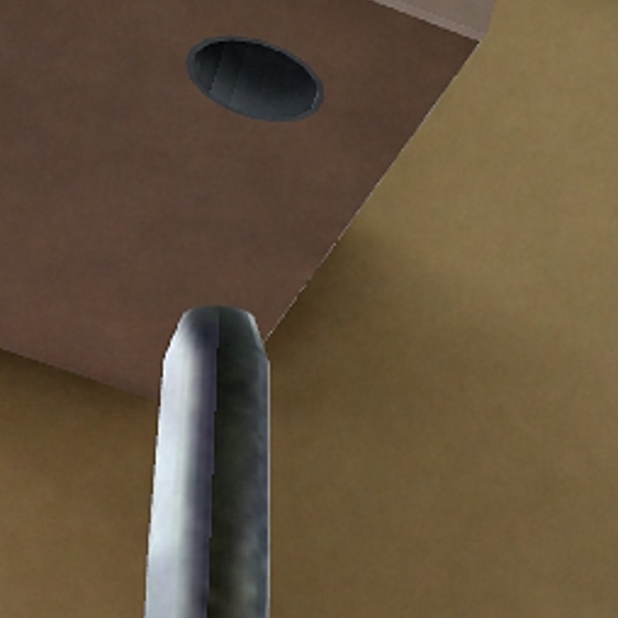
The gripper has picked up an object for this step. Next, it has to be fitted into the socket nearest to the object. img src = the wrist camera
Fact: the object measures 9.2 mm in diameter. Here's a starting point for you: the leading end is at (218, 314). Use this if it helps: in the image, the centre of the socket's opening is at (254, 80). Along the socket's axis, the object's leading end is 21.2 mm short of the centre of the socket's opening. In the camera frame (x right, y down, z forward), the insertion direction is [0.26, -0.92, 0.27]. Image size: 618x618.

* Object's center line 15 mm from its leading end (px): (211, 493)
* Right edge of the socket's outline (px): (317, 100)
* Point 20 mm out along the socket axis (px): (190, 292)
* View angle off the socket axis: 59°
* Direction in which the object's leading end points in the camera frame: [0.03, -0.96, 0.29]
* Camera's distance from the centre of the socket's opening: 13.9 cm
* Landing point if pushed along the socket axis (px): (285, 89)
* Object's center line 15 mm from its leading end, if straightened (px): (167, 487)
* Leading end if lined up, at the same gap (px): (186, 305)

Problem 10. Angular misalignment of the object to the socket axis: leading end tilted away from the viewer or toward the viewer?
Away

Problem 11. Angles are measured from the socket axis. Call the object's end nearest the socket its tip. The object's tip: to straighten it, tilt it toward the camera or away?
Toward, by 2°.

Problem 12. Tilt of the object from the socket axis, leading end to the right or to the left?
Left

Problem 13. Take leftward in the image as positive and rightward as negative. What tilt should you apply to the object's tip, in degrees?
-13°

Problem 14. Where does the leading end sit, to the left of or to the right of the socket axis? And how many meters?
0.0027 m right

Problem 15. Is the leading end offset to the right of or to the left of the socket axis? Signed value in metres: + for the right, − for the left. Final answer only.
+0.0027
